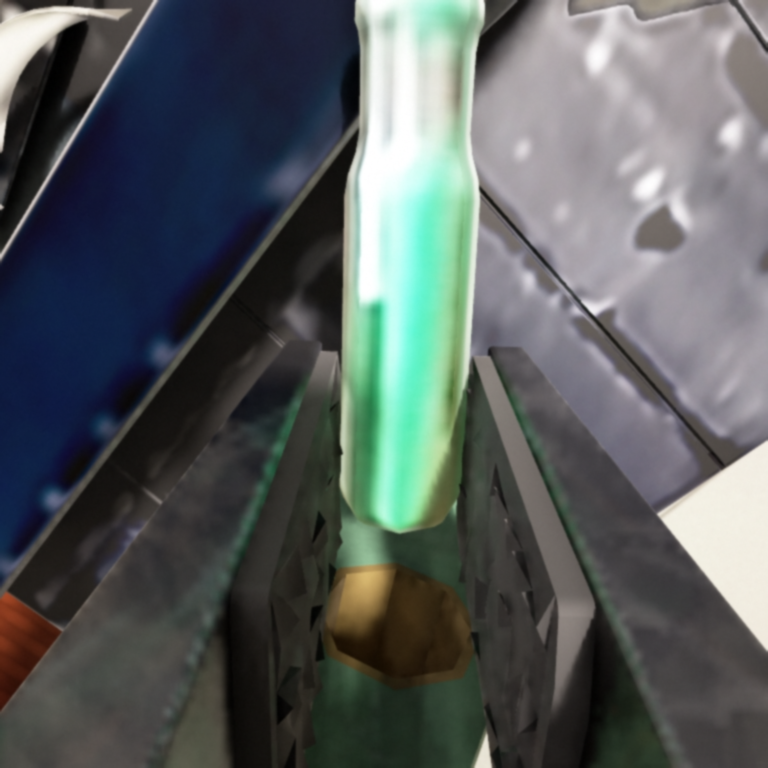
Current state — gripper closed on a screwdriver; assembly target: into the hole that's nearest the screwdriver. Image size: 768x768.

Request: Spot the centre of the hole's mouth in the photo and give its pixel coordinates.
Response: (396, 618)
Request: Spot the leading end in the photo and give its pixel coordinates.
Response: (399, 506)
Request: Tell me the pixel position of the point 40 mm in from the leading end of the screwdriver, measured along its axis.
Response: (414, 149)
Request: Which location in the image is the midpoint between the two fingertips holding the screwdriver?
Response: (401, 446)
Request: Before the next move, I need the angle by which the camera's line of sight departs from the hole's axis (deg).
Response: 49 degrees
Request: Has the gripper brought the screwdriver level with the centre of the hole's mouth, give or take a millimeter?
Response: no
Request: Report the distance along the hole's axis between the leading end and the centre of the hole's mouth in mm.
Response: 14.9 mm
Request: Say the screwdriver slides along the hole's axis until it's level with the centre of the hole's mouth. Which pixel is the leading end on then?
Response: (376, 604)
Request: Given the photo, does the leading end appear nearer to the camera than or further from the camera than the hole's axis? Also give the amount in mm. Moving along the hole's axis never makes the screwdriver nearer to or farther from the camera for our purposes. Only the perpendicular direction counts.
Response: further, 1.5 mm
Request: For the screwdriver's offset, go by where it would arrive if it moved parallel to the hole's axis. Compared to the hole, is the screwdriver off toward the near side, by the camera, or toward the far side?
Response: Toward the far side, 1.5 mm.
